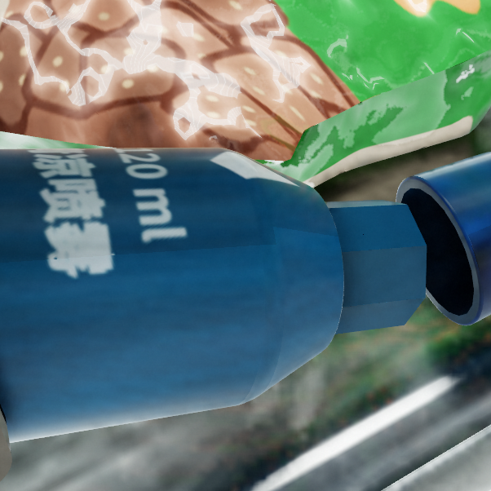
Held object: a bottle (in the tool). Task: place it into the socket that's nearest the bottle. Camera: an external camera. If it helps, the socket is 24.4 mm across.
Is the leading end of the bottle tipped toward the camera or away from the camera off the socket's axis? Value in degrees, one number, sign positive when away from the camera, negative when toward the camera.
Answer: +13
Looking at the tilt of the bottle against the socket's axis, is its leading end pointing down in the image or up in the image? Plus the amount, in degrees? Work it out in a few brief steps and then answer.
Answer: Leading end at [392, 261]
50 mm back along its center line: [116, 284]
If it were straight, that would be at [129, 371]
The difference has a component of 82.0 px up in the image
At about 6.25 px/mm, that's 82.0 / 6.25 = 13.1 mm
Its rear end leans asin(13.1 / 50) = 15° that way, so its leading end points down in the image
Final answer: 15° down
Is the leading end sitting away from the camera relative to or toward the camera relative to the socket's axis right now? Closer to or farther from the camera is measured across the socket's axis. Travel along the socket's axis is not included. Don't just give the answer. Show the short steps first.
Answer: Leading end at [392, 261], socket at [434, 252]
Gap along the axis ≈ 7.5 mm
Pushed straight in, it lands at [427, 246]
Its miss has a component of 4.5 px away from the camera
Scale that way ≈ 2.09 px/mm
Offset = 4.5 / 2.09 = 2.2 mm
Final answer: Away
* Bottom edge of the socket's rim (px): [462, 315]
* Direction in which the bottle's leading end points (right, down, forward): [0.89, -0.05, 0.45]
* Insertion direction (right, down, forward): [0.89, -0.35, 0.28]
